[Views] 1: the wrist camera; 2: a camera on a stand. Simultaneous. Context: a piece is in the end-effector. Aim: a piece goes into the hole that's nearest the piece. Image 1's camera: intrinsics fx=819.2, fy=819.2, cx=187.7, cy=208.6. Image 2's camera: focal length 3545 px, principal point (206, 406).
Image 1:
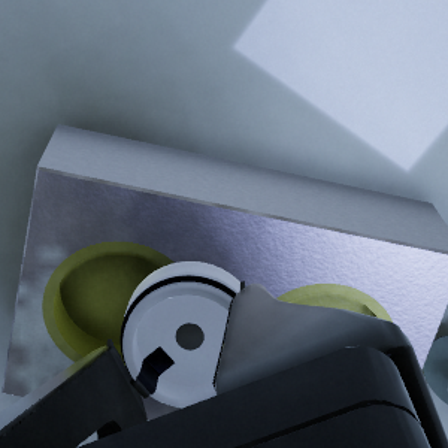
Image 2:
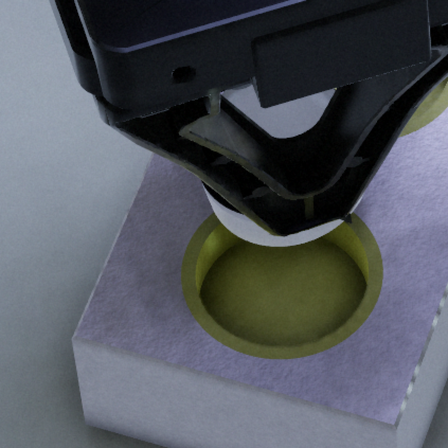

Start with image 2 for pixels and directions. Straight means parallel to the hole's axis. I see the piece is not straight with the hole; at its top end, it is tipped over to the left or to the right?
It is tipped to the left.

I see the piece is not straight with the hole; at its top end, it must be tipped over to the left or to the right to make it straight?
It must be tipped to the right.

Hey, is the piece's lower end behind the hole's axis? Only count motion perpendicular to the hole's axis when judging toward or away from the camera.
Yes
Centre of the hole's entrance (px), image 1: (120, 311)
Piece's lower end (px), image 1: (191, 323)
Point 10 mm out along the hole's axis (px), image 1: (116, 337)
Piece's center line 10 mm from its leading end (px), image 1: (189, 342)
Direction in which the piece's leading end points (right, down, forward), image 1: [0.05, -0.22, 0.97]
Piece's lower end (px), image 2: (289, 176)
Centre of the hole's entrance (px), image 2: (281, 272)
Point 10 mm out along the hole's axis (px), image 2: (279, 239)
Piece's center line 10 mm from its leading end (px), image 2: (276, 144)
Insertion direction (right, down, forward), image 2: [0.05, 0.50, 0.86]
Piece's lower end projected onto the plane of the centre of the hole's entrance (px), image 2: (290, 195)
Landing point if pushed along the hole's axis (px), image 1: (191, 310)
